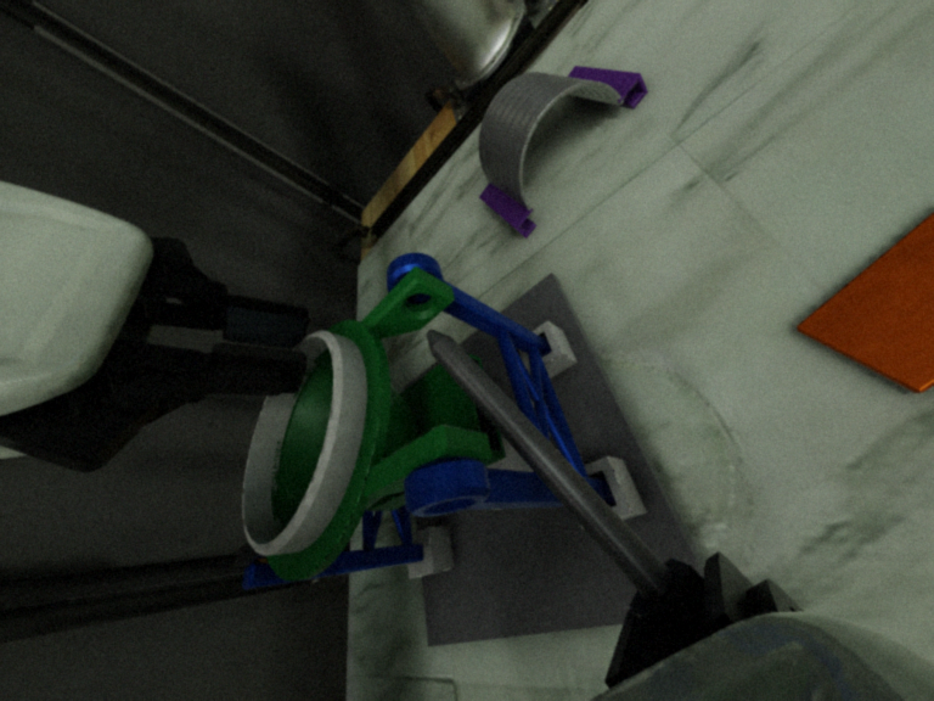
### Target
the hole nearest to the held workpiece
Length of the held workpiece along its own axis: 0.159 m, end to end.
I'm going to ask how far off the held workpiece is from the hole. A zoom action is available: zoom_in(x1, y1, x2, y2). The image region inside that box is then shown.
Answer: zoom_in(370, 270, 510, 410)
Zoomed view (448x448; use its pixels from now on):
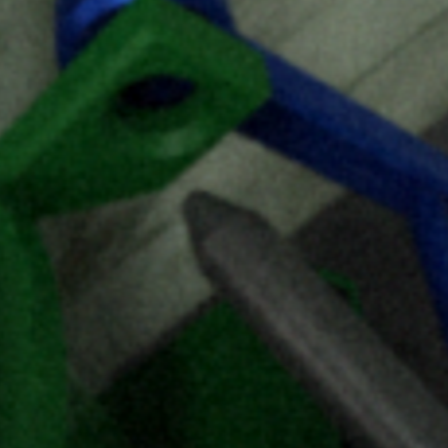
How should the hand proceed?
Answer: Swing the held workpiece's rear end 28.3 degrees left and 5.4 degrees to the near side, pivoting on its leading end. Move the held workpiece 2.4 mm left and 5.1 mm to the near side. Then guide it straight in.
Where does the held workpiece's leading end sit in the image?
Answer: [191, 199]
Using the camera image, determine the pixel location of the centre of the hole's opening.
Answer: [161, 117]
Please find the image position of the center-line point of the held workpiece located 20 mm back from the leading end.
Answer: [277, 293]
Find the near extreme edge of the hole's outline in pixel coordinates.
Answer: [155, 77]
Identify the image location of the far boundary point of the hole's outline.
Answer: [168, 153]
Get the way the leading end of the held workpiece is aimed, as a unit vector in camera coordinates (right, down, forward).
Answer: [-0.64, -0.68, 0.37]
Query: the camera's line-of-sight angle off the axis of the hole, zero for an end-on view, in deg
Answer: 46.9
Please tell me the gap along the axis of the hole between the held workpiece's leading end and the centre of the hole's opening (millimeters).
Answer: 12.1
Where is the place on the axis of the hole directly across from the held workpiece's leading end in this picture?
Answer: [171, 179]
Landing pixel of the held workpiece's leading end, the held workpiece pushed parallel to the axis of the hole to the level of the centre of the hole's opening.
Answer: [181, 137]
